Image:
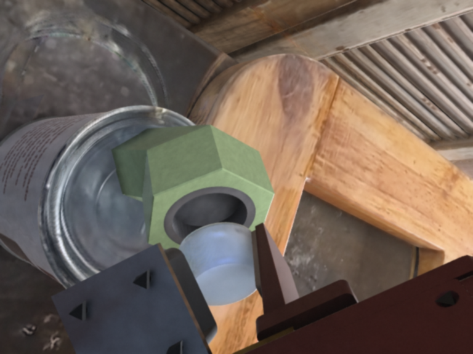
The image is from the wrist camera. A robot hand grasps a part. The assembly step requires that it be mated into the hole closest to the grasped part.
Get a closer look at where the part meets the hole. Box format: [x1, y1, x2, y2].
[120, 130, 290, 300]
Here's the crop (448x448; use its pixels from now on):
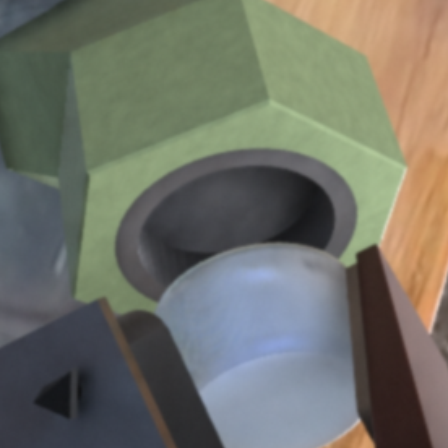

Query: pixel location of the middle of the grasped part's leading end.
[255, 312]

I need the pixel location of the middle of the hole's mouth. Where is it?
[238, 235]

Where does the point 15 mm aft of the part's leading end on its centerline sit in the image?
[275, 395]

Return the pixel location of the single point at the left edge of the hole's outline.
[140, 258]

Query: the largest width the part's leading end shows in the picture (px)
209 px

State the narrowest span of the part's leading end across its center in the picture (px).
127 px

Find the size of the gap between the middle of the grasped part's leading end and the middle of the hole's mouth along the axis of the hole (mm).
19.9 mm

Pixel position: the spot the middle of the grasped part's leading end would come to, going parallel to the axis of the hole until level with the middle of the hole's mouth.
[233, 214]

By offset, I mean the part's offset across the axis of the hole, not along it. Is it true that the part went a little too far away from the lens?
No

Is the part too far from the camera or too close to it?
Too close to the camera, by 5.4 mm.

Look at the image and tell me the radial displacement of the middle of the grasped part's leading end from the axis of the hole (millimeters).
5.4 mm
